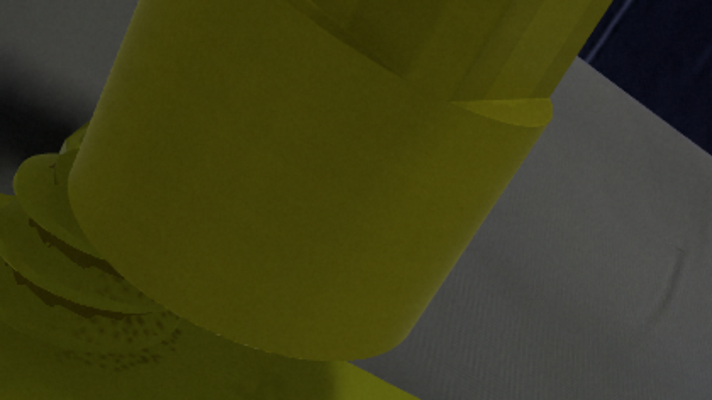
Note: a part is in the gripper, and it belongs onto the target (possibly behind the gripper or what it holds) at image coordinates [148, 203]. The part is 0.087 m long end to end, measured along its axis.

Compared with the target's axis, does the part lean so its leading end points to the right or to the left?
right
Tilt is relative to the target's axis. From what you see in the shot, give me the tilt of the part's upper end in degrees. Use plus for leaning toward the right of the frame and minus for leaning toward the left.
-4°
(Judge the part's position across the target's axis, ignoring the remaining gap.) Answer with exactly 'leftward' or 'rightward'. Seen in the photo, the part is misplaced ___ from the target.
rightward
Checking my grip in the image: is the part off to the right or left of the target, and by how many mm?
Right, 12.6 mm
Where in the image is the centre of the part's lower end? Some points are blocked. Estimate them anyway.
(261, 246)
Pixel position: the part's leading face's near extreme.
(218, 338)
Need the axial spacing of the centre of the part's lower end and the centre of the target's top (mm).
2.4 mm
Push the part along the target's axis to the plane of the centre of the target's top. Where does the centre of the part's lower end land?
(252, 259)
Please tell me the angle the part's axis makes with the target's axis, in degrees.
4 degrees
